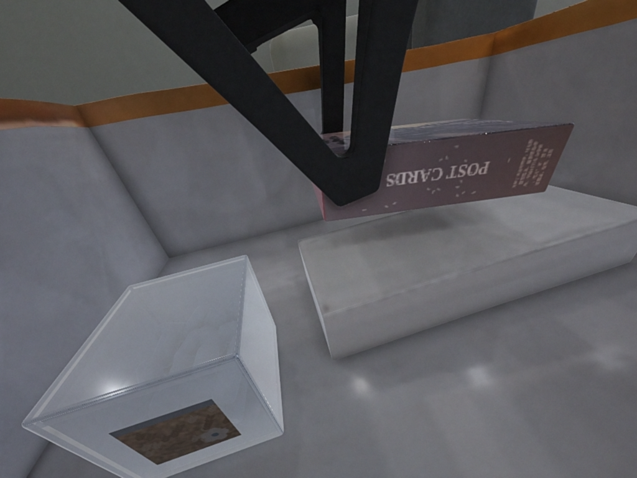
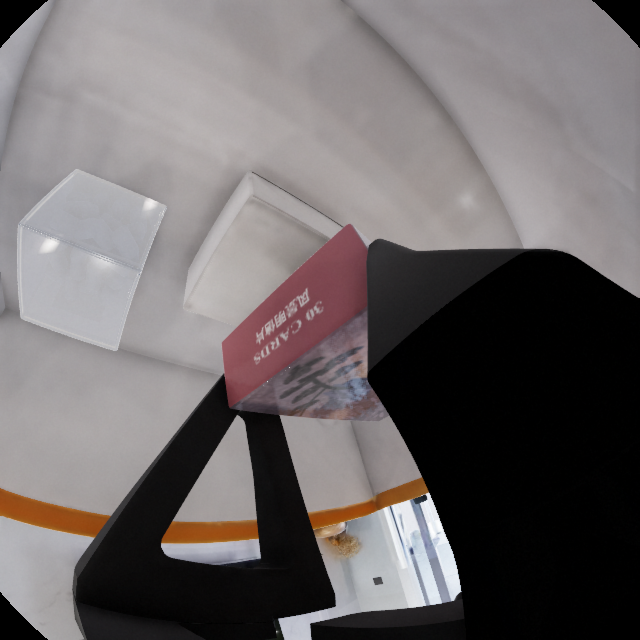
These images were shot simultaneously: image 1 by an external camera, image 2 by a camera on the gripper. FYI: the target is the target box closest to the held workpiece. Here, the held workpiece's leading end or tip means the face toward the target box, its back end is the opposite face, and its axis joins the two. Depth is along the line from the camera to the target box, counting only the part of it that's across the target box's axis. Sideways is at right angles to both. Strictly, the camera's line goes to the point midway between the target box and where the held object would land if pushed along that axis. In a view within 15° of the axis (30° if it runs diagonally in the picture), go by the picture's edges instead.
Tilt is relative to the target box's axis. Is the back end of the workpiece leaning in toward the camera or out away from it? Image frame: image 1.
away
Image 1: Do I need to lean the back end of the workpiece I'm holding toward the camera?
Yes.
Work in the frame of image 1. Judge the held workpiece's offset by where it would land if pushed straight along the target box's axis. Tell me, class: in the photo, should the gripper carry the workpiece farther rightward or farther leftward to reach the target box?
It should carry it farther rightward.
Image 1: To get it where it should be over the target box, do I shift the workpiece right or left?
right
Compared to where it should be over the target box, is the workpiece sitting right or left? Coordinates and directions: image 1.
left
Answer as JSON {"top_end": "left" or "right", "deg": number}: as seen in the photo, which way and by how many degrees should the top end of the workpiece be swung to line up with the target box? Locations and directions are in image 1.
{"top_end": "left", "deg": 4}
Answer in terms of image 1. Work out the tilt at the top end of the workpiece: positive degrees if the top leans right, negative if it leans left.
+4°
